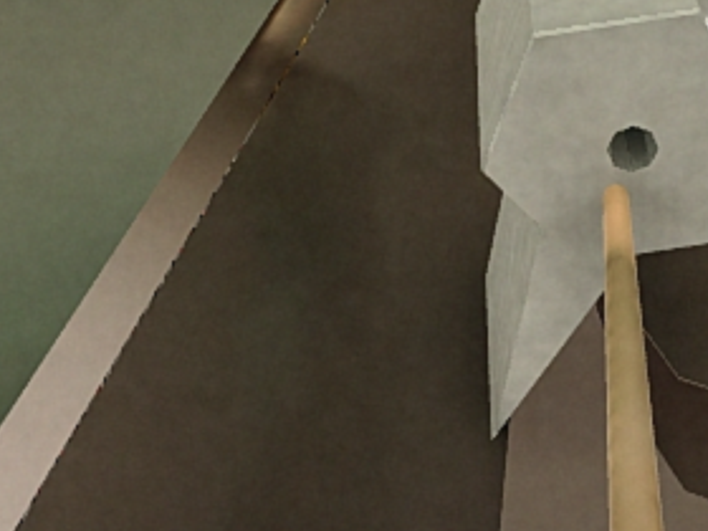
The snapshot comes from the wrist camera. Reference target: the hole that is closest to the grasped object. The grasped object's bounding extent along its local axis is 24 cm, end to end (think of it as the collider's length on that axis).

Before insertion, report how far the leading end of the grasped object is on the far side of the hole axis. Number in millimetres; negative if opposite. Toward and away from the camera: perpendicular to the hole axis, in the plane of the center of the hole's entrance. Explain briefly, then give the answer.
Leading end at (615, 190), hole at (632, 149)
Gap along the axis ≈ 1.5 mm
Pushed straight in, it lands at (614, 183)
Its miss has a component of 30.5 px away from the camera
Scale that way ≈ 6.94 px/mm
Offset = 30.5 / 6.94 = 4.4 mm
Answer: 4.4

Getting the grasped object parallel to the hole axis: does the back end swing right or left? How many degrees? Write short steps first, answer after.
Leading end at (615, 190)
50 mm back along its center line: (634, 499)
If it were straight, that would be at (667, 498)
The difference has a component of 32.5 px left
At about 10.58 px/mm, that's 32.5 / 10.58 = 3.1 mm
Its back end leans asin(3.1 / 50) = 4° that way, so its leading end points right
Answer: 4 degrees right

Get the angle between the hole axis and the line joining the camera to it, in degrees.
33

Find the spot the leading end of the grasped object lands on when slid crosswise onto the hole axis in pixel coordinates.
(634, 156)
